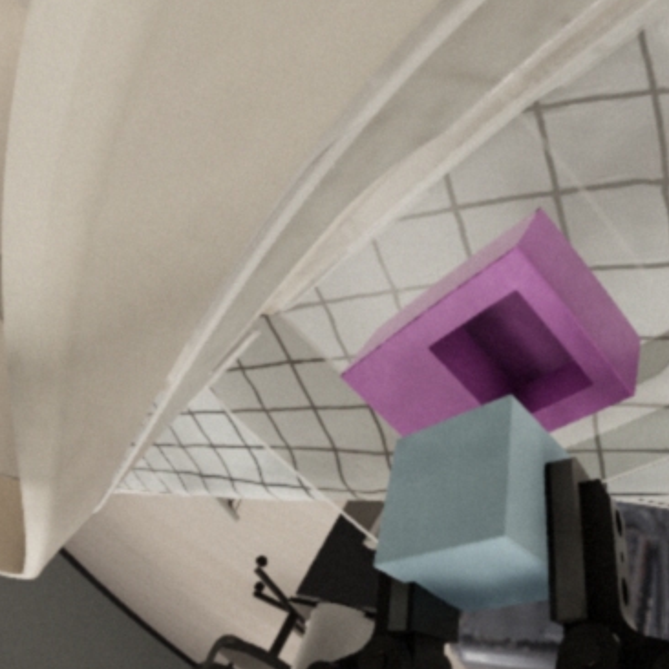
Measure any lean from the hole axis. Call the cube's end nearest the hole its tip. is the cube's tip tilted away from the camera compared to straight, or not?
no
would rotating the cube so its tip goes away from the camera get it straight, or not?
yes
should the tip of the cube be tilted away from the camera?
yes
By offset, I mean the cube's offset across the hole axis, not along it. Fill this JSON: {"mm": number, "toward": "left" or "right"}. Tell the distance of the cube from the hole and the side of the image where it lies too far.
{"mm": 5, "toward": "right"}
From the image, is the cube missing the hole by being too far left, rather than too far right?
No
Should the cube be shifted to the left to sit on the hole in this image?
Yes
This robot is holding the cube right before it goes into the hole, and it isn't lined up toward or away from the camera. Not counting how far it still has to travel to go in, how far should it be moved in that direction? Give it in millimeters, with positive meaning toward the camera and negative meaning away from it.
+3 mm
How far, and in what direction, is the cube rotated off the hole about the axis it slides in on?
8.8 degrees clockwise
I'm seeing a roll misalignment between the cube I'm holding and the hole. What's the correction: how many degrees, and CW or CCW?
8.8° CCW
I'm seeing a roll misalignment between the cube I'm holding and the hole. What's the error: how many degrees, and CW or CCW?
8.8° CW
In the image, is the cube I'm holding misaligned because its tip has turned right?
No
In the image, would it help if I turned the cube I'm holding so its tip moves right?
Yes
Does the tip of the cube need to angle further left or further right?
Further right
